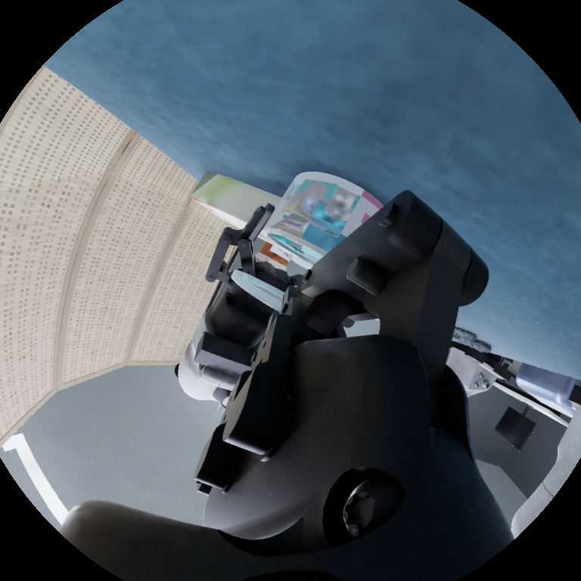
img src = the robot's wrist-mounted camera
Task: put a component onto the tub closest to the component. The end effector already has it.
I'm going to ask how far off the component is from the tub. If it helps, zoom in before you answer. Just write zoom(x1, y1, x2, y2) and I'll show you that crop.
zoom(180, 190, 410, 420)
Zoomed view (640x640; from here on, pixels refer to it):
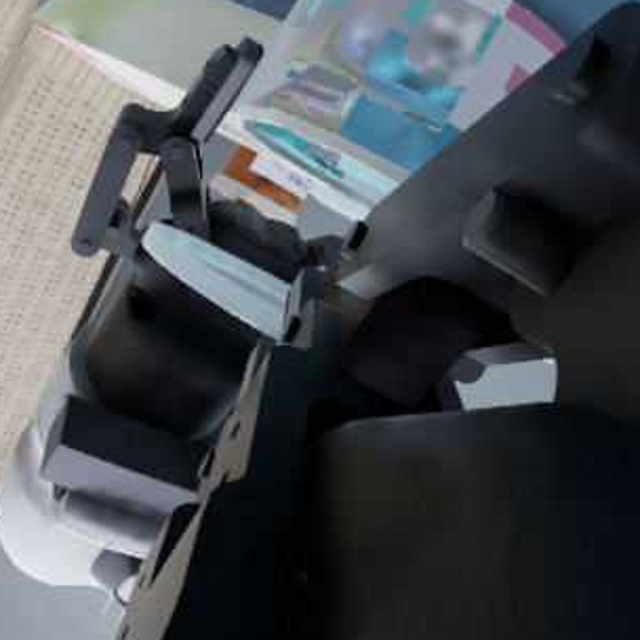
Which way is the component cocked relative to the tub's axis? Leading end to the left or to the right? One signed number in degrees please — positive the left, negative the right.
0
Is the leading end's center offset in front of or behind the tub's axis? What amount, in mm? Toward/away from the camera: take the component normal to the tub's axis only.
Can't tell exactly from this view: probably between 12.0 mm in front and 11.0 mm behind. A closer look or another angle would help.
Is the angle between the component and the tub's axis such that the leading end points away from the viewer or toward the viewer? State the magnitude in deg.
Away, 1 degree
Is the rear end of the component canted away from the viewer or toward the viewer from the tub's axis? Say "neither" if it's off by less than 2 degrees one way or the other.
neither
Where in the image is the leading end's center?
(308, 306)
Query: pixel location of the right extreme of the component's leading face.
(459, 389)
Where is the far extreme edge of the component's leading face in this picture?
(313, 297)
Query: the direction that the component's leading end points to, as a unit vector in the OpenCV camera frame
[0.48, -0.87, -0.04]
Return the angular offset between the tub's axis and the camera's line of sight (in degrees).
83 degrees
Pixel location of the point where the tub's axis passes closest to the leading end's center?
(311, 306)
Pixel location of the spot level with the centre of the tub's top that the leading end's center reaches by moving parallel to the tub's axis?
(371, 192)
